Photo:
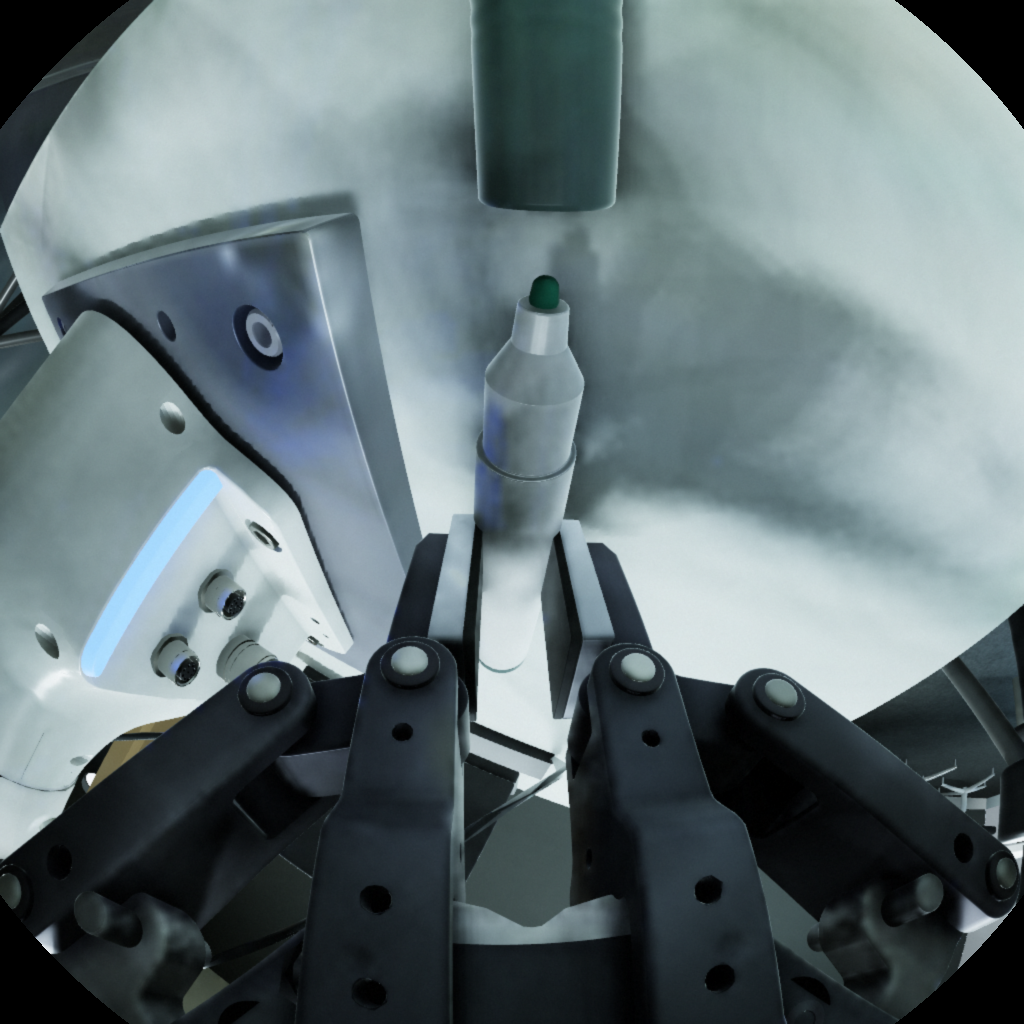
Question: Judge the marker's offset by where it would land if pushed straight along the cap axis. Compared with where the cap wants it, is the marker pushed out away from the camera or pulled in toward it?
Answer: Pulled in
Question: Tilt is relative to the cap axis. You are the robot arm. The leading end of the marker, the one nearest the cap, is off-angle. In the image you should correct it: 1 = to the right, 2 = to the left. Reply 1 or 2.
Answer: 2
